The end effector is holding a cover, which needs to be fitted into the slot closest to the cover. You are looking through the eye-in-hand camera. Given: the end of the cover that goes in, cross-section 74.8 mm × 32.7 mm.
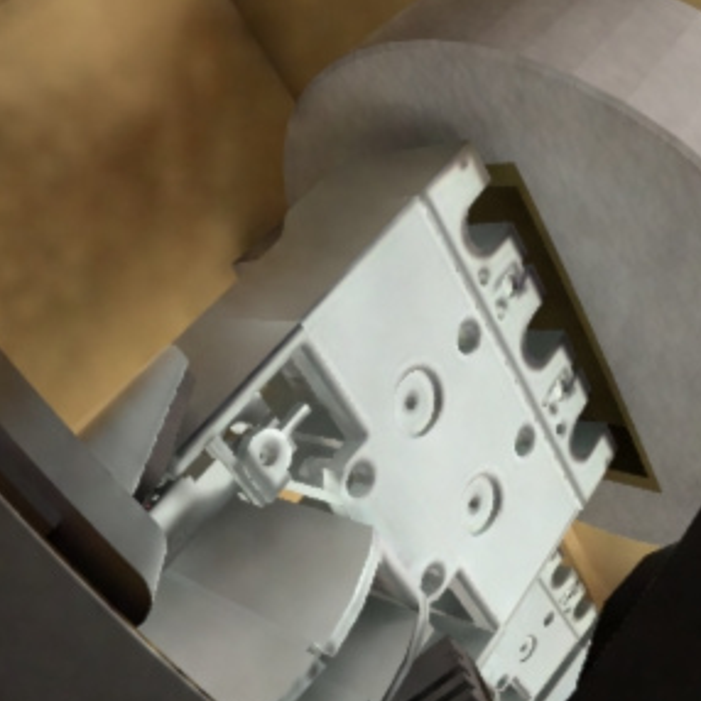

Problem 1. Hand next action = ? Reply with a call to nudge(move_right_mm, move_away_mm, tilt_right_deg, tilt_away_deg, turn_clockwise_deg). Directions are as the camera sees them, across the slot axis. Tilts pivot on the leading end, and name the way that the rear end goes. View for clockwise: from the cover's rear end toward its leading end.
nudge(10.1, 6.2, -3, 5, 0)
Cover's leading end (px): (487, 311)
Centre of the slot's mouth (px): (527, 341)
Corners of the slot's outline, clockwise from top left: (388, 190), (516, 185), (649, 478), (532, 449)
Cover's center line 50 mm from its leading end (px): (335, 504)
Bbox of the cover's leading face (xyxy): [341, 138, 617, 449]
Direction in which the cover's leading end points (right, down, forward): [0.60, -0.59, 0.54]
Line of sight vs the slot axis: 59°
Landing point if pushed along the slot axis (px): (499, 297)
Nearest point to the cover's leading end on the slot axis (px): (515, 356)
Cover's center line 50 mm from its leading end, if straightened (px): (317, 498)
